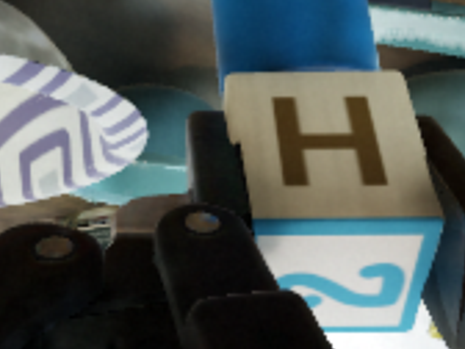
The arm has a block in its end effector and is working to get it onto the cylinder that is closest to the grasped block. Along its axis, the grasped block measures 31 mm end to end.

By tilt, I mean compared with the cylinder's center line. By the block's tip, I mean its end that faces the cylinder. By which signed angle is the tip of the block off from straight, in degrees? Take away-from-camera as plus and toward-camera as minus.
+23°

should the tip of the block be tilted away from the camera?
no

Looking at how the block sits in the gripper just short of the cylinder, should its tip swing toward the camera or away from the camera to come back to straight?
Its tip should swing 23° toward the camera.
